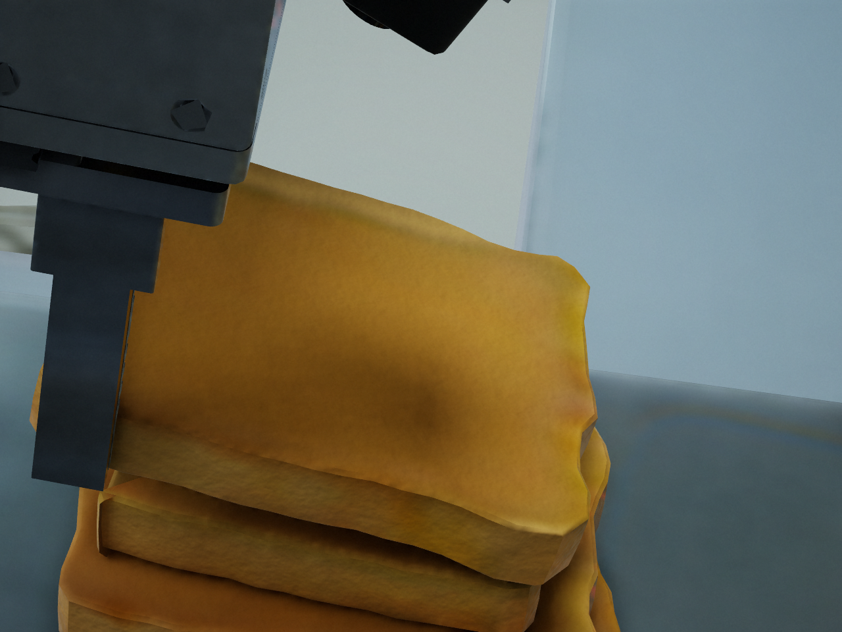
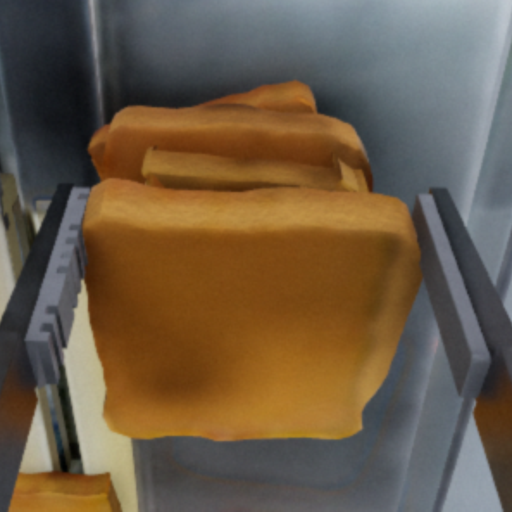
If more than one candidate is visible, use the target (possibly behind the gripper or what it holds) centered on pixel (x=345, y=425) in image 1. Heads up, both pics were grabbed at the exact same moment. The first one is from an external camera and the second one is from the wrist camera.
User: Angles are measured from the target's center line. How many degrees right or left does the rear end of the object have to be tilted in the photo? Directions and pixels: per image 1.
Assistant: 9° left.
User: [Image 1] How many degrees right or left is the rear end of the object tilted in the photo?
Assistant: 9° right.
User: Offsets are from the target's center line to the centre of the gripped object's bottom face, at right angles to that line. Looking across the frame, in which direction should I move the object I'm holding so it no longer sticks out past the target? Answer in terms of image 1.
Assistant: To the right.
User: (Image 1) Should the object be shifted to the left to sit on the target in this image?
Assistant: No
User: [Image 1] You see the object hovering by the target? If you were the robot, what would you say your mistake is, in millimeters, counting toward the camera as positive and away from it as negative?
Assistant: +1.2 mm
